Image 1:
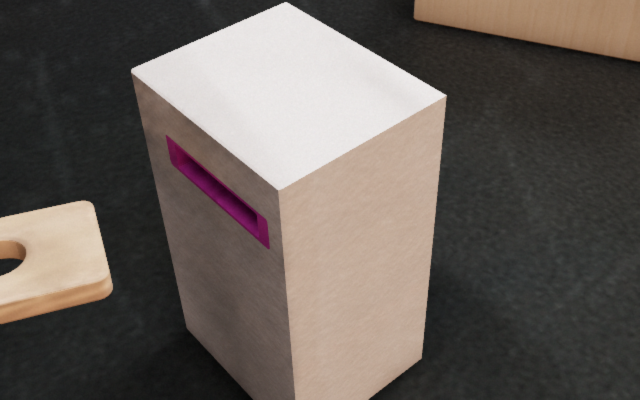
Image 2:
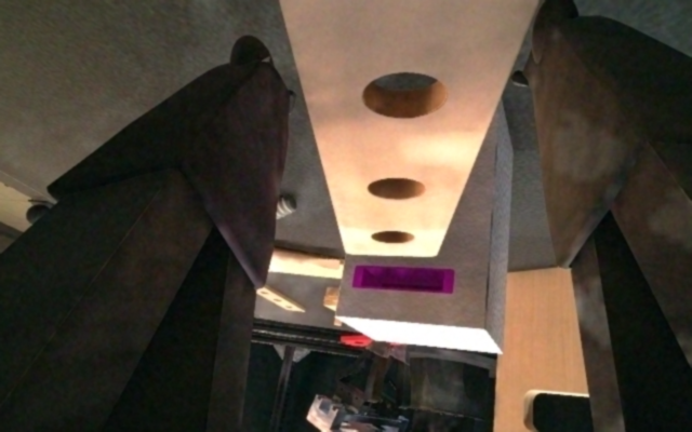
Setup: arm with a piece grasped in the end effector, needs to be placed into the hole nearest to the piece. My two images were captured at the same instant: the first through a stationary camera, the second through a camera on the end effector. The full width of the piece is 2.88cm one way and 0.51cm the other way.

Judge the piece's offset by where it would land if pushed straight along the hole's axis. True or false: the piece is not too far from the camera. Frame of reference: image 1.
False
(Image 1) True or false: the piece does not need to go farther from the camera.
True
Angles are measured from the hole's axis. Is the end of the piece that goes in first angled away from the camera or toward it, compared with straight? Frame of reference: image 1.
toward
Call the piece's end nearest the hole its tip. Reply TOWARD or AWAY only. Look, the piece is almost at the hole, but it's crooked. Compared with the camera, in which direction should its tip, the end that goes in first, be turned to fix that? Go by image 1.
AWAY
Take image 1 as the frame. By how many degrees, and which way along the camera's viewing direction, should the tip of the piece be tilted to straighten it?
12° away from the camera
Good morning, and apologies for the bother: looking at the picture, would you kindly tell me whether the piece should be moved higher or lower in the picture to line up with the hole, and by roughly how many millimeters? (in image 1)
Lower, by 1.1 mm
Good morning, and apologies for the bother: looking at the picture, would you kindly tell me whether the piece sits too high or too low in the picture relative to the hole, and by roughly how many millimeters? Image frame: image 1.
Too high, by 1.1 mm
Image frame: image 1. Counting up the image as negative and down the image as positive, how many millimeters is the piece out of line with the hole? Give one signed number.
-1.1 mm
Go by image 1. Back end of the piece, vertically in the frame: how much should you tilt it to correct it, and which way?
16°, down
